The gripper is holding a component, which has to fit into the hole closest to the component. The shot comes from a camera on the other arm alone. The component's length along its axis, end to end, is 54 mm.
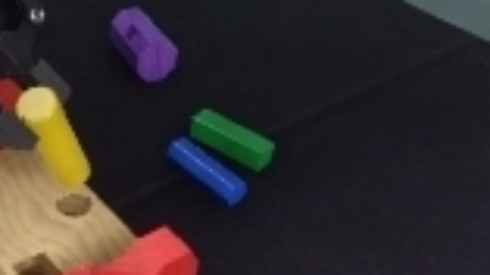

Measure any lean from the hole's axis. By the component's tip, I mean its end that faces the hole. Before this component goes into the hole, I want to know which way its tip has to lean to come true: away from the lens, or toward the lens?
Toward the lens

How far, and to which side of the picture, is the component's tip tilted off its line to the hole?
14° to the right

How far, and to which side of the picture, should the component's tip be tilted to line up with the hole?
14° to the left

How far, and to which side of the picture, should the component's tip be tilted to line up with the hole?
14° to the left
